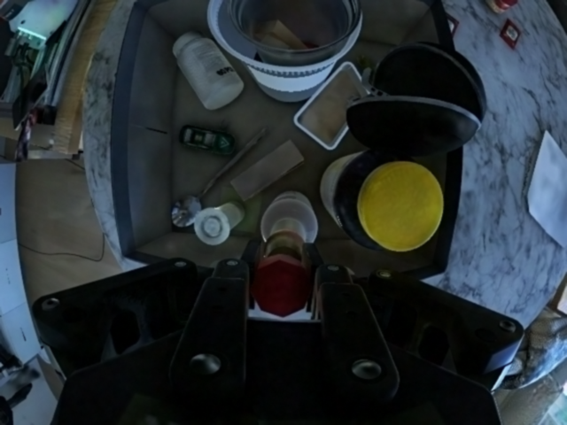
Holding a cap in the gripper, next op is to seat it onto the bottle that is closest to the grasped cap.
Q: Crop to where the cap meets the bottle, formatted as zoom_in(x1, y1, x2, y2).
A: zoom_in(220, 220, 330, 330)
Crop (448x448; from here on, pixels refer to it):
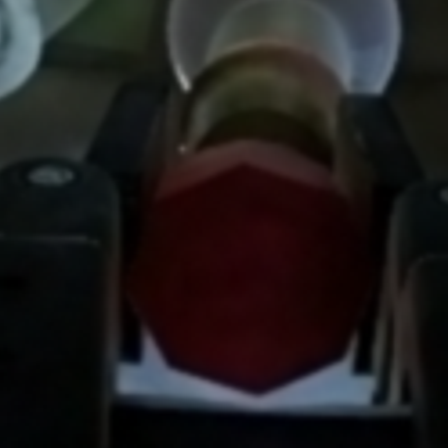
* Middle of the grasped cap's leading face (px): (250, 244)
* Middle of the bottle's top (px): (261, 175)
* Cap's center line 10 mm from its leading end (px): (251, 270)
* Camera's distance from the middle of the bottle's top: 13.4 cm
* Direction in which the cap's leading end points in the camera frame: [-0.02, -0.01, 1.00]
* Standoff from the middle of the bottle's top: 21 mm
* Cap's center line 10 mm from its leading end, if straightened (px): (243, 284)
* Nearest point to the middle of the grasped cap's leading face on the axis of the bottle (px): (251, 240)
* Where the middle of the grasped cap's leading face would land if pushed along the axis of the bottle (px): (260, 178)
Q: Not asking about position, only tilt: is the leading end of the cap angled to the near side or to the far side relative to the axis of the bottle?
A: Far side
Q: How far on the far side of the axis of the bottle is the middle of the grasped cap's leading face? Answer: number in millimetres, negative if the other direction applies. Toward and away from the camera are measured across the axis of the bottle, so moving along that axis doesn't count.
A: 0
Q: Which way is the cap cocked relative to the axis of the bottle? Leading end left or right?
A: Left
